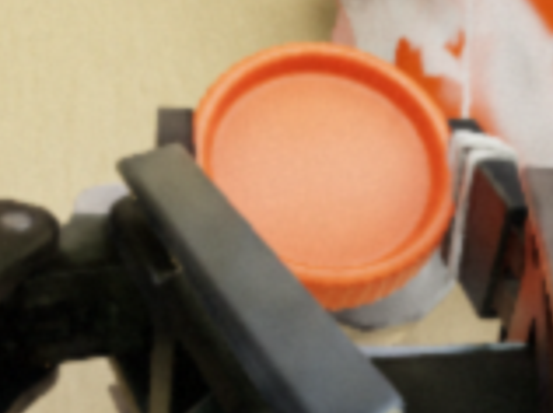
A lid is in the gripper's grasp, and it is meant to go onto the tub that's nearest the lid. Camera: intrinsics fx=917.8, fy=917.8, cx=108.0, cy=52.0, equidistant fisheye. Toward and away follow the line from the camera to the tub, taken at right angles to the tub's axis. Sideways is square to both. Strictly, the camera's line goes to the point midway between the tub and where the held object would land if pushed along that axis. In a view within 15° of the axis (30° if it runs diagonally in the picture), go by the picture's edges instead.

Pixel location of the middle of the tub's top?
(360, 229)
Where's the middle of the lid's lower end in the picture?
(317, 180)
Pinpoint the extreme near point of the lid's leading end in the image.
(258, 295)
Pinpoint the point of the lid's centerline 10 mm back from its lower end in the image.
(327, 154)
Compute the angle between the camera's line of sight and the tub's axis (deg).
34°
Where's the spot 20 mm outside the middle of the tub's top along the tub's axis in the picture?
(388, 176)
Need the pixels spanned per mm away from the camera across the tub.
4.1
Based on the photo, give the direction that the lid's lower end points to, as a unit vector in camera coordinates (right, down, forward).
[0.01, 0.59, 0.81]
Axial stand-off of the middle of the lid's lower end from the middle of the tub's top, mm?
17.4 mm
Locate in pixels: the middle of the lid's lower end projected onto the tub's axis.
(384, 184)
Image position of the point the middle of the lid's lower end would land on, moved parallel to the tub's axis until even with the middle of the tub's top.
(297, 226)
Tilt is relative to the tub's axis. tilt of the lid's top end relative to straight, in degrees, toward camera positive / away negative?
+5°
